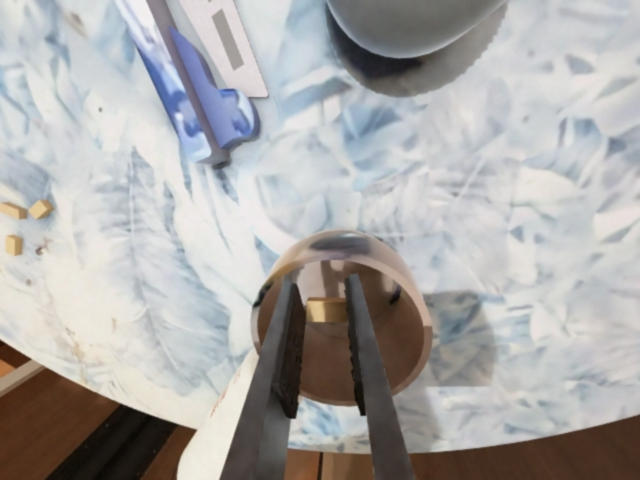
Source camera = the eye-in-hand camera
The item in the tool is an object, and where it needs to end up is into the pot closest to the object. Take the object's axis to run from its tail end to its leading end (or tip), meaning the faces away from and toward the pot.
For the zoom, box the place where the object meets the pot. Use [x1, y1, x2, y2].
[140, 60, 520, 440]
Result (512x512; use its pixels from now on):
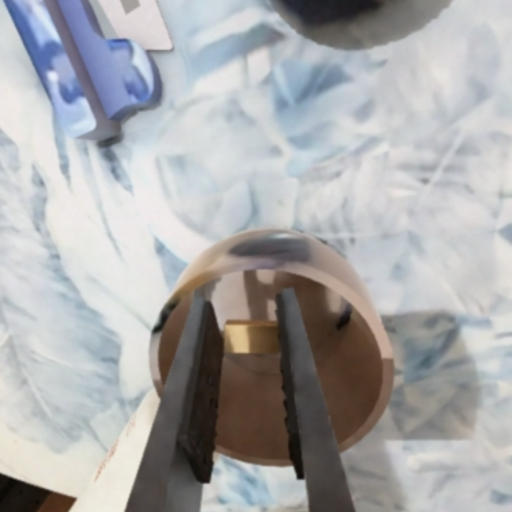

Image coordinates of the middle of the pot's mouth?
[265, 373]

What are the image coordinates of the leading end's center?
[252, 333]

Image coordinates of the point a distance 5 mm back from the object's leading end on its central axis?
[251, 338]

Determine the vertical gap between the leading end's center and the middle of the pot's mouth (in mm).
4.2

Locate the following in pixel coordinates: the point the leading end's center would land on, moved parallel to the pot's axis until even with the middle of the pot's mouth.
[253, 327]

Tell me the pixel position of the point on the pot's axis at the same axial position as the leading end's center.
[264, 381]

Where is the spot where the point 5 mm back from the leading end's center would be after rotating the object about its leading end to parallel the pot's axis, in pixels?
[251, 341]

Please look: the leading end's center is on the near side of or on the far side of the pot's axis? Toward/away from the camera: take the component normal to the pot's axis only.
near side

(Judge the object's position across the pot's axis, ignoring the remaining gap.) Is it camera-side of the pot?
Yes.

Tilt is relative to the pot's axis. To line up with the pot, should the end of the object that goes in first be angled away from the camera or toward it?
toward

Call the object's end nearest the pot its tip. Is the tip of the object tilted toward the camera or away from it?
away

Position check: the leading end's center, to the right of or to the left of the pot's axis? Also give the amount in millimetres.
6.6 mm left

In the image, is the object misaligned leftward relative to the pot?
Yes

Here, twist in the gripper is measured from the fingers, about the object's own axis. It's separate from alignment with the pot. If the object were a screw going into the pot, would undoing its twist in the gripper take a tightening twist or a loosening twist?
It would take a loosening twist of 7 degrees.

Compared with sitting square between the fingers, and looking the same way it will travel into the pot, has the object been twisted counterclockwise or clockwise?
clockwise
